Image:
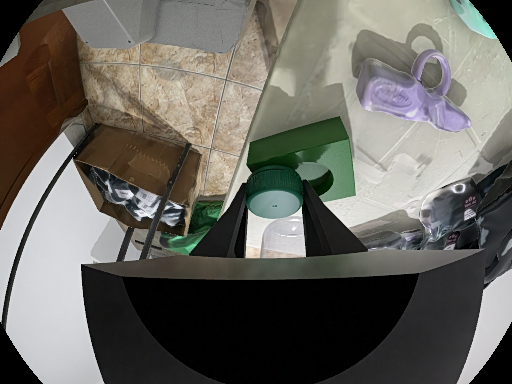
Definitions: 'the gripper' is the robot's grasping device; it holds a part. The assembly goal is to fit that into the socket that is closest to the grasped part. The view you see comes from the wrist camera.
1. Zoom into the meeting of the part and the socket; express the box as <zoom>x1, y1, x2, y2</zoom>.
<zoom>190, 100, 380, 290</zoom>
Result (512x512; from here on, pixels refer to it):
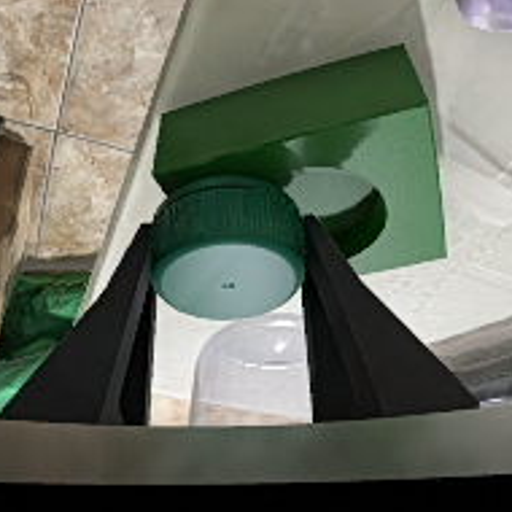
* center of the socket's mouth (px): [310, 223]
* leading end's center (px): [227, 229]
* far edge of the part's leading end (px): [232, 272]
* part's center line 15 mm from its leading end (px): [229, 272]
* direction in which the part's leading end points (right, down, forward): [0.02, -0.79, 0.61]
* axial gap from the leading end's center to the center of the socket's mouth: 2.6 mm
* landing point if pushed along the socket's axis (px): [227, 222]
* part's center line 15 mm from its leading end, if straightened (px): [225, 273]

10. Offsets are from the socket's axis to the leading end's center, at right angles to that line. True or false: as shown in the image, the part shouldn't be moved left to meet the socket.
True
